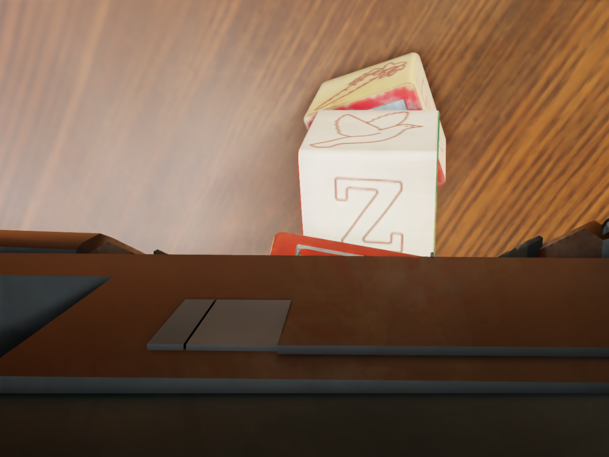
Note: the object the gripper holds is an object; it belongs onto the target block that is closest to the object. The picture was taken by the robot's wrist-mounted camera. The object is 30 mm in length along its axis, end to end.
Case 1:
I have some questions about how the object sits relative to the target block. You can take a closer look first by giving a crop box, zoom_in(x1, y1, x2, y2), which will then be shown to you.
zoom_in(110, 50, 490, 430)
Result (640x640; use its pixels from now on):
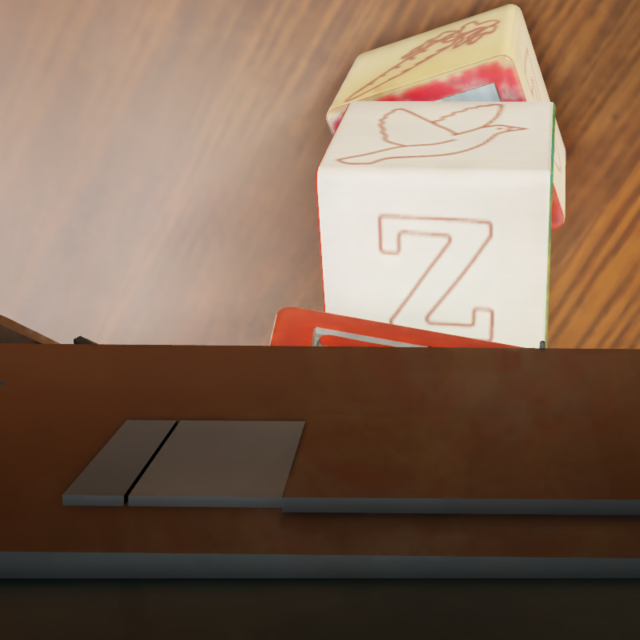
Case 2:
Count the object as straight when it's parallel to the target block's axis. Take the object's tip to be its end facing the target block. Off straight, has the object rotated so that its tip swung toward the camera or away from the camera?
Away from the camera
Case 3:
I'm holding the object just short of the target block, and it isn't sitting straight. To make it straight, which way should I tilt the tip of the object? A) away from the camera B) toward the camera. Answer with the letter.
B
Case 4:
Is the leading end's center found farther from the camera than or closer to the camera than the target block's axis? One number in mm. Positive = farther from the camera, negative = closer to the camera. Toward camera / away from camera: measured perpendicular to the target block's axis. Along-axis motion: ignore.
3
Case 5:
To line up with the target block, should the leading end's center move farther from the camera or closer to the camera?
closer
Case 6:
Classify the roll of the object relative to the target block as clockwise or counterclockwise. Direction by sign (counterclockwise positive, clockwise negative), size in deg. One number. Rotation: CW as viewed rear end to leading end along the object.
-12
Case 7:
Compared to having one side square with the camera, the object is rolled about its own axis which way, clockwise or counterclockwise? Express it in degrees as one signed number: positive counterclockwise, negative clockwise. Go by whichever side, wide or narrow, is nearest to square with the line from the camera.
-10
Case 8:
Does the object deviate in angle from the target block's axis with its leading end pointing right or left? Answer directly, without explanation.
left
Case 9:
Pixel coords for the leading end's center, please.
(395, 450)
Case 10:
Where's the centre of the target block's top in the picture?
(432, 276)
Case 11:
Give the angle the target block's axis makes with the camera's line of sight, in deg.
28 degrees
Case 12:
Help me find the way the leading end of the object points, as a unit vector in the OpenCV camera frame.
[0.06, -0.41, 0.91]
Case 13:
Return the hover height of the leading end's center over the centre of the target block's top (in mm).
36 mm
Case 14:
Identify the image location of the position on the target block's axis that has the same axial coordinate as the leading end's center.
(399, 427)
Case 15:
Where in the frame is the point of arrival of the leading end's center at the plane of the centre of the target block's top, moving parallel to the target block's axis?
(429, 296)
